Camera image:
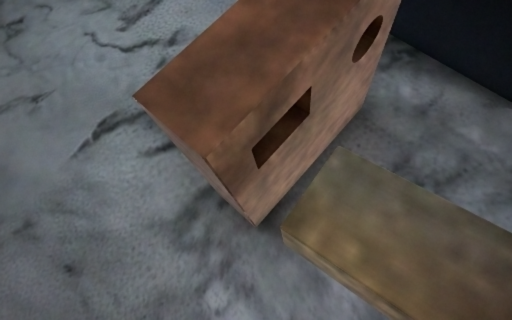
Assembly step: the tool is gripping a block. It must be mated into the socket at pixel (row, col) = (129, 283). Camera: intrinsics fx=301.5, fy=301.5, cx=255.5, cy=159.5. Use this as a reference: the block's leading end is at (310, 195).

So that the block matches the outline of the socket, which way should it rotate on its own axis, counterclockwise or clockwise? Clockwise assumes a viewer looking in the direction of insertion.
Counterclockwise

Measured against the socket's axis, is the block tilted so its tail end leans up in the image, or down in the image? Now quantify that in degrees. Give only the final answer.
Up, 8°

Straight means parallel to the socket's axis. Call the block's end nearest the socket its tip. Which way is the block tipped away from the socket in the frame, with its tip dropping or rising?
dropping

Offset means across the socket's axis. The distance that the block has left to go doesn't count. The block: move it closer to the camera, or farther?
Farther

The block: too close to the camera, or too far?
Too close

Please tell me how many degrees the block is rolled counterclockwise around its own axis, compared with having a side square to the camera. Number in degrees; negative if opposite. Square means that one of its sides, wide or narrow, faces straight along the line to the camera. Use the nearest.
-20

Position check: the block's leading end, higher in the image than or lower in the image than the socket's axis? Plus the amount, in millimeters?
Lower, 10.4 mm

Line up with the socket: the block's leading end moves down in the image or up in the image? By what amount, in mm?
Up, 10.4 mm

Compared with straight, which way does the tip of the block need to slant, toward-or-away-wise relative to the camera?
Toward the camera

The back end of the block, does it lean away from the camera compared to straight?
No
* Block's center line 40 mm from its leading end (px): (481, 299)
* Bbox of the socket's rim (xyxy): [251, 85, 311, 169]
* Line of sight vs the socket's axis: 71°
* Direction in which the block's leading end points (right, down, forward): [-0.79, -0.47, 0.40]
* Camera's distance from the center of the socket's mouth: 10.1 cm
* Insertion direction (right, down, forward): [-0.73, -0.59, 0.34]
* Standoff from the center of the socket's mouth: 22.7 mm
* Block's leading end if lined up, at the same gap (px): (339, 171)
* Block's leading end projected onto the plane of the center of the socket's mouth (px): (245, 144)
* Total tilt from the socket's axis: 8°
